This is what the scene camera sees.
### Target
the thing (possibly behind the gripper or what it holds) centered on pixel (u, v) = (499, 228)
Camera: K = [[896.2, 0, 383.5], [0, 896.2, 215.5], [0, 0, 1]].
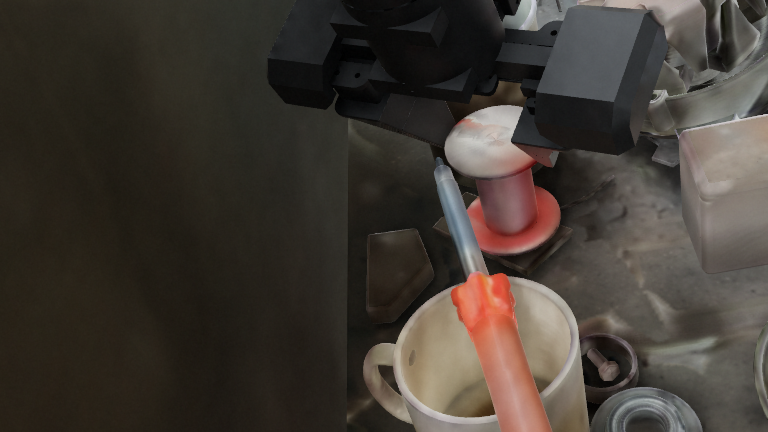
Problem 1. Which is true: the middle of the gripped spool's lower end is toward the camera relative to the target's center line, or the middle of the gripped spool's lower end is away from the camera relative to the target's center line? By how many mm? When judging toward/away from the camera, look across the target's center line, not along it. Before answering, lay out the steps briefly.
Leading end at (511, 220), target at (499, 228)
Gap along the axis ≈ 5.4 mm
Pushed straight on, it lands at (513, 226)
Its miss has a component of 0.9 px toward the camera
Scale that way ≈ 1.22 px/mm
Offset = 0.9 / 1.22 = 0.7 mm
=> 0.7 mm toward
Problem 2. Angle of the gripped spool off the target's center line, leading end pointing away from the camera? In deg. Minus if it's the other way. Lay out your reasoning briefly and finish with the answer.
If it were straight, the gripped spool would be seen about 44° from end-on
It's seen about 42° from end-on
Its top leans 44 - 42 = 2° toward the camera, so its leading end points away from the camera
=> +2
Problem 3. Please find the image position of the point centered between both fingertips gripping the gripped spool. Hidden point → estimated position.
(498, 151)
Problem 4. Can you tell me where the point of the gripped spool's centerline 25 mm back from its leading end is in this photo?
(505, 191)
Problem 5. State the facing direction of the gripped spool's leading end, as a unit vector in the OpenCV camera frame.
[0.24, 0.66, 0.71]
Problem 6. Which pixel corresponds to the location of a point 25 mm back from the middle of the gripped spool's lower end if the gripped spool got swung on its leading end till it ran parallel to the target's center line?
(505, 189)
